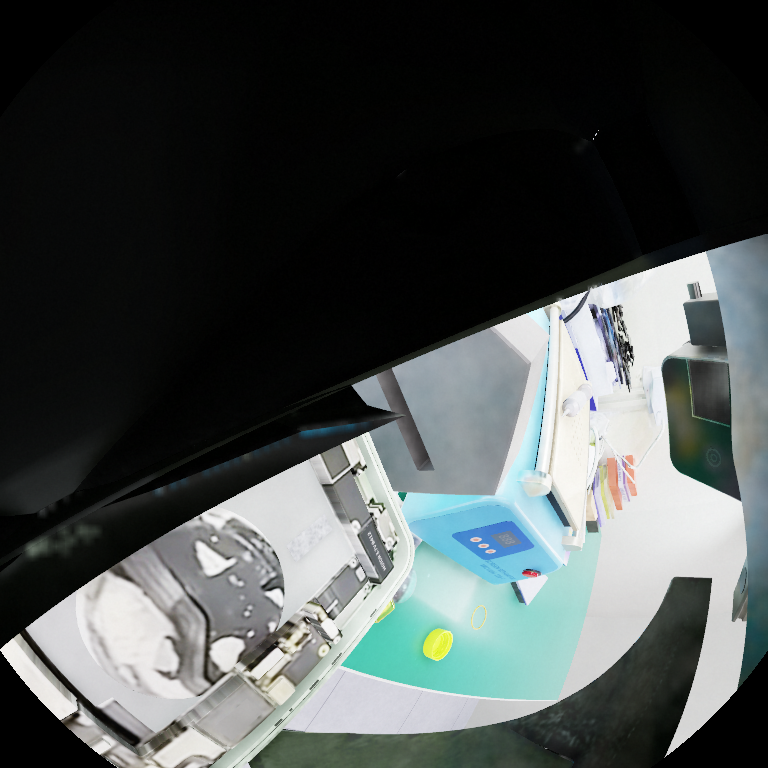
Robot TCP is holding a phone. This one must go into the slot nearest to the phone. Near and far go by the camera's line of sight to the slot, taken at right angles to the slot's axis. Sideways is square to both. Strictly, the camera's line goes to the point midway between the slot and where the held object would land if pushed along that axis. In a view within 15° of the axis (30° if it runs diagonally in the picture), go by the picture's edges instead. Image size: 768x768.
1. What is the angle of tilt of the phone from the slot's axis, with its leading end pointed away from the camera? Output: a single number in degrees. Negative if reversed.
11

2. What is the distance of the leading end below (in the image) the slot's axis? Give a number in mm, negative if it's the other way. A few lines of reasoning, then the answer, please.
Leading end at [380, 479], slot at [393, 394]
Gap along the axis ≈ 29.4 mm
Pushed straight in, it lands at [425, 437]
Its miss has a component of 53.4 px down in the image
Scale that way ≈ 2.49 px/mm
Offset = 53.4 / 2.49 = 21.4 mm
Final answer: 21.4

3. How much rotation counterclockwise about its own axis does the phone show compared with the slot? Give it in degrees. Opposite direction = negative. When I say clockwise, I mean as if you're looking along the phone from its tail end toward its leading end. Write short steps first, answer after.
Across its leading end, its midline runs from [348, 400] to [408, 544]
Matched to the slot, that would run from [348, 400] to [408, 544]
So it's rolled about 0°
Final answer: 0
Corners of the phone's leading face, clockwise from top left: [340, 403], [356, 398], [416, 544], [400, 543]
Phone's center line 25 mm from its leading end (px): [336, 521]
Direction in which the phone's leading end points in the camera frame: [0.50, -0.28, 0.82]
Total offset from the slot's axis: 21.5 mm
